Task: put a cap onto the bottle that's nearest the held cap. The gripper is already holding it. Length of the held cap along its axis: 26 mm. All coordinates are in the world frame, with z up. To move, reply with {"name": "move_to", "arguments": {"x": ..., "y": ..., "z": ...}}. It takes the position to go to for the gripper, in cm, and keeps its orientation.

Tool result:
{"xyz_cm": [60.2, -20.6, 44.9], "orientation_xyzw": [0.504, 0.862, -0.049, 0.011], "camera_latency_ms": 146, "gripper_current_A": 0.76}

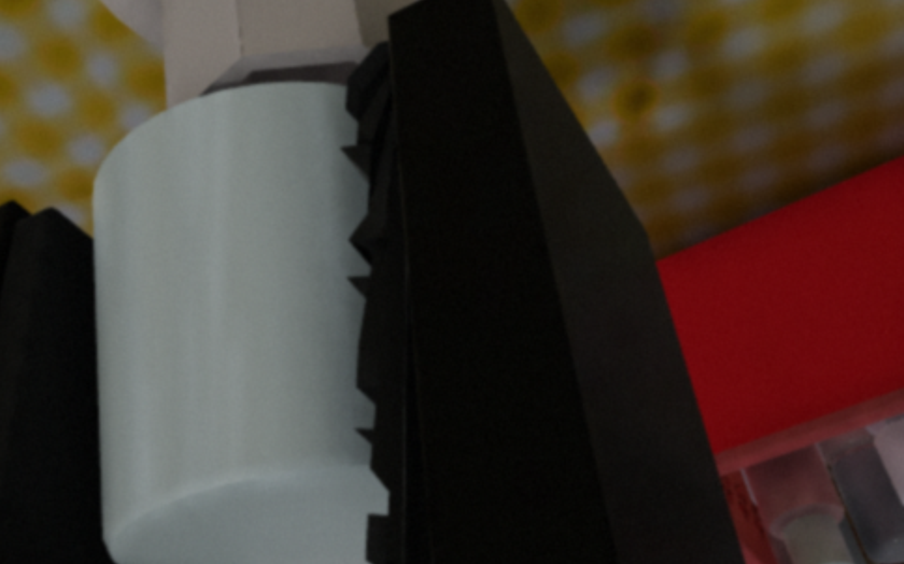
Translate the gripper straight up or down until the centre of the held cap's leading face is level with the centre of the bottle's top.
{"name": "move_to", "arguments": {"x": 60.2, "y": -20.6, "z": 44.7}}
